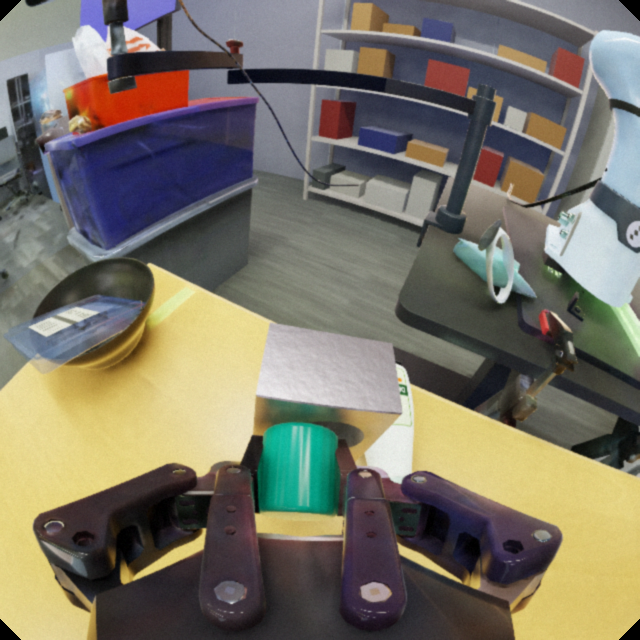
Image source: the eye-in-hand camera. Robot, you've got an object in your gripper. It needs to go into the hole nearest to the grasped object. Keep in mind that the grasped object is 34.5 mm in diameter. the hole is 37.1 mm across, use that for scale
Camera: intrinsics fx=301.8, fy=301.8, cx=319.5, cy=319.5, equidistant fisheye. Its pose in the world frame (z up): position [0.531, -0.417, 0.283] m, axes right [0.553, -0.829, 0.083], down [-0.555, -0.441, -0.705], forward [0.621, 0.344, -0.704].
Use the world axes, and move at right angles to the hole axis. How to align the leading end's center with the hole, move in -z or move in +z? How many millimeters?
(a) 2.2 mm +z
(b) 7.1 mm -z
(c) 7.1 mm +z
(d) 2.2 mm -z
b
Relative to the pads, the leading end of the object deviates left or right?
Right
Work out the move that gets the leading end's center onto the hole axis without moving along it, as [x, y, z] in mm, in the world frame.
[6.7, -10.8, -7.1]
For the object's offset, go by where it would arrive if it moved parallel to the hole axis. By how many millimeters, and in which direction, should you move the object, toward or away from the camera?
7.7 mm away from the camera
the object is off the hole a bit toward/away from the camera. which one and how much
toward, 7.7 mm
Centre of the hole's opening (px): [326, 437]
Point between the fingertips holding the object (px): [298, 455]
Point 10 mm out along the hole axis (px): [326, 456]
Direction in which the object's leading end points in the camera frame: [0.02, -0.71, 0.70]
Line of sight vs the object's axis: 67°
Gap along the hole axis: 3.3 mm
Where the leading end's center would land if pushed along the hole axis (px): [301, 430]
